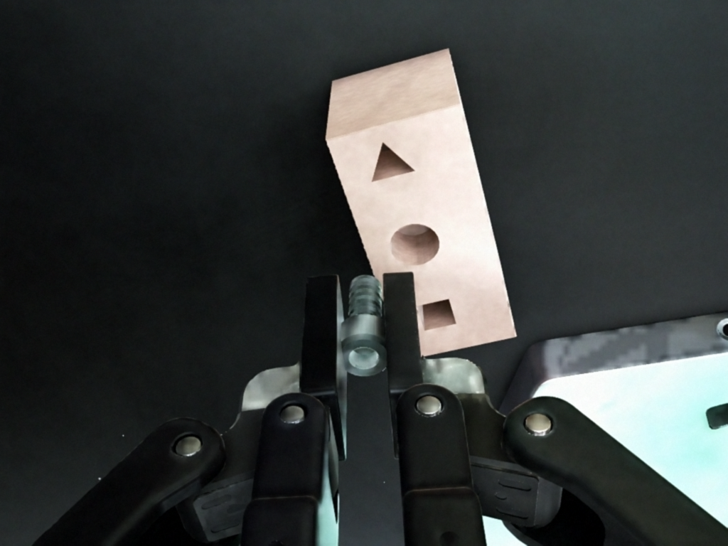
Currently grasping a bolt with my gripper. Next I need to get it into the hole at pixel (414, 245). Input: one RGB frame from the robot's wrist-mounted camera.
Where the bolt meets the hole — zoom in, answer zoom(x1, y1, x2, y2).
zoom(240, 170, 460, 390)
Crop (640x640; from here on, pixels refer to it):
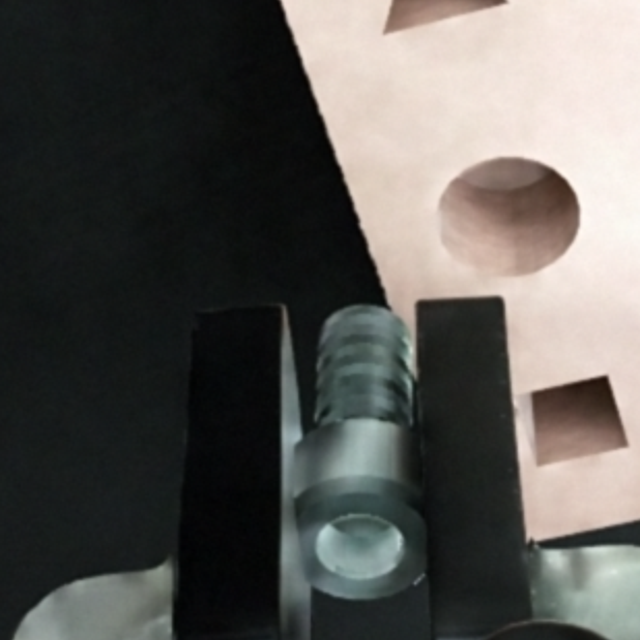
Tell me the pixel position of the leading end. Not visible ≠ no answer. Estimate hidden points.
(364, 341)
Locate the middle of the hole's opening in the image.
(508, 218)
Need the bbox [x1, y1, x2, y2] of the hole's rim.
[435, 156, 580, 277]
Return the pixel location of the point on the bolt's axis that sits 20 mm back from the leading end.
(361, 503)
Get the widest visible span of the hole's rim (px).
146 px
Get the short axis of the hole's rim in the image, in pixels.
120 px
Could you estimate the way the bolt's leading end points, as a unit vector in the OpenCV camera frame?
[0.02, -0.61, 0.80]
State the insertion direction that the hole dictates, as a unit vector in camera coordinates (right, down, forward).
[0.01, -0.58, 0.81]
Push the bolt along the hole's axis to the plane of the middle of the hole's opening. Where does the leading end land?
(367, 210)
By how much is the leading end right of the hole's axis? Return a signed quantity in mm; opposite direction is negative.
-12.7
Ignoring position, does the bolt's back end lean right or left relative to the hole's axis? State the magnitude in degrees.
0°
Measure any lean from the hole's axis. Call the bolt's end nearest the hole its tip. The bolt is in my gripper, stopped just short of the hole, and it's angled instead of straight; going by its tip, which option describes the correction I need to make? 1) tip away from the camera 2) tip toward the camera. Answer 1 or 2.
1
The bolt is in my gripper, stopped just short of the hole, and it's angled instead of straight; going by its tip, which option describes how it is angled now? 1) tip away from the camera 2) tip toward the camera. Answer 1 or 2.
2
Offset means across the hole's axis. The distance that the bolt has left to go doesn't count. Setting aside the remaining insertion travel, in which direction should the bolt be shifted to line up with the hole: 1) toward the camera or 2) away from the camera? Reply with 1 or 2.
2
